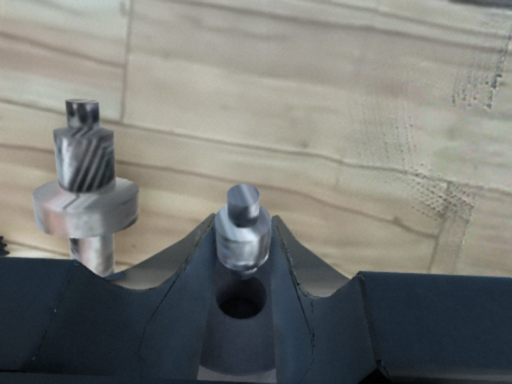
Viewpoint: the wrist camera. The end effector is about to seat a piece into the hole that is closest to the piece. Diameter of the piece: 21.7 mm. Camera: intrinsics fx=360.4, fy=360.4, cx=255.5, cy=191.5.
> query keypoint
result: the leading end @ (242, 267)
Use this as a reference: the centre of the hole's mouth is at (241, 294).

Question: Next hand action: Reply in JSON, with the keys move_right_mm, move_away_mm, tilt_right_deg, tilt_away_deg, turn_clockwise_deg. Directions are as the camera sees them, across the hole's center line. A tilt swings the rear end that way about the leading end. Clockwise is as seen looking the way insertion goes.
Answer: {"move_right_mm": 0.5, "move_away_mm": -4.7, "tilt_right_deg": 4, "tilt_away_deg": -2, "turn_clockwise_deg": 0}
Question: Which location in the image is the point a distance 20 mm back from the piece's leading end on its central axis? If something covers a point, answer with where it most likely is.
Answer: (243, 237)
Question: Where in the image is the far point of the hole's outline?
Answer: (243, 272)
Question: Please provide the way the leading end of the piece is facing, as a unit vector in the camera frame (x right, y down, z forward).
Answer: [-0.03, 0.76, 0.65]
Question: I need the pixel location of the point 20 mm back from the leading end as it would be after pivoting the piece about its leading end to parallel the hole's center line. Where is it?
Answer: (245, 238)
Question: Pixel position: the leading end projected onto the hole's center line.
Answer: (243, 276)
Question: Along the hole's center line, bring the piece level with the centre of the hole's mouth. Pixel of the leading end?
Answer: (241, 285)
